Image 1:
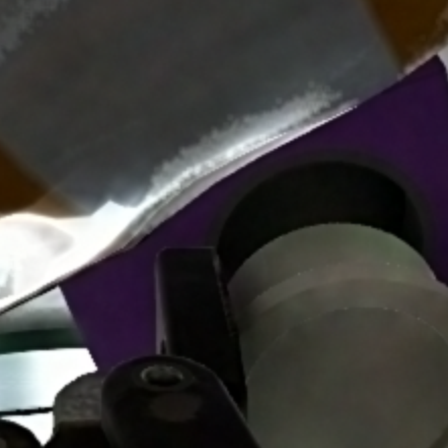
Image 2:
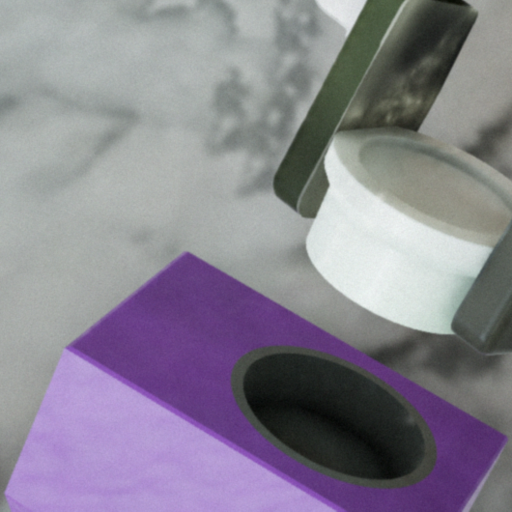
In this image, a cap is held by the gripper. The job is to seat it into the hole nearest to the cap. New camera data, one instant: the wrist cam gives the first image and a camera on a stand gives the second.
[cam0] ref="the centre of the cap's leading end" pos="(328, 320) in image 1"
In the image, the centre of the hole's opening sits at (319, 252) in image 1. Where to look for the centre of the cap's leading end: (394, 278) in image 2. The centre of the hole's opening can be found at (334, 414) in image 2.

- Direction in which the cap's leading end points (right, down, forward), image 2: [-0.37, 0.84, 0.41]
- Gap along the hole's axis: 22.4 mm
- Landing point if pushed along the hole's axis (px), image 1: (298, 226)
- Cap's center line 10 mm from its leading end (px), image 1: (343, 368)

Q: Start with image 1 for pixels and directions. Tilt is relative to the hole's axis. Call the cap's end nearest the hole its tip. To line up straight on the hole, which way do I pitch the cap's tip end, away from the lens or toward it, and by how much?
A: Toward the lens, 2°

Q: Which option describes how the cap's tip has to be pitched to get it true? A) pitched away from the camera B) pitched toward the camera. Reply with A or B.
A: B

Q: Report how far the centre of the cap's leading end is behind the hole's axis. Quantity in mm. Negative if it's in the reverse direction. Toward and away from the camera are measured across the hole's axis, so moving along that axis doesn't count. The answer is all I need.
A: -5.3

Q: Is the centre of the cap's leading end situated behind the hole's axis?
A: No
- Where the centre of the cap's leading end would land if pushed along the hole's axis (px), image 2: (336, 395)

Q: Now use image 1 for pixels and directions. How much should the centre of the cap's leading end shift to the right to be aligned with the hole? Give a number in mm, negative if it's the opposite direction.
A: 1.8

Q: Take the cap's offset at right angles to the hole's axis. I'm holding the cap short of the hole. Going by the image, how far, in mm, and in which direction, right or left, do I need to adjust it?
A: 1.8 mm, right
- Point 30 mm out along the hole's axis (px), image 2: (414, 254)
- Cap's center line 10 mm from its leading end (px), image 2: (421, 222)
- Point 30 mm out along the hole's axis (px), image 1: (365, 385)

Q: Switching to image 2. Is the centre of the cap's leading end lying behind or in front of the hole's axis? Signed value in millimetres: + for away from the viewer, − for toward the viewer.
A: 5.4
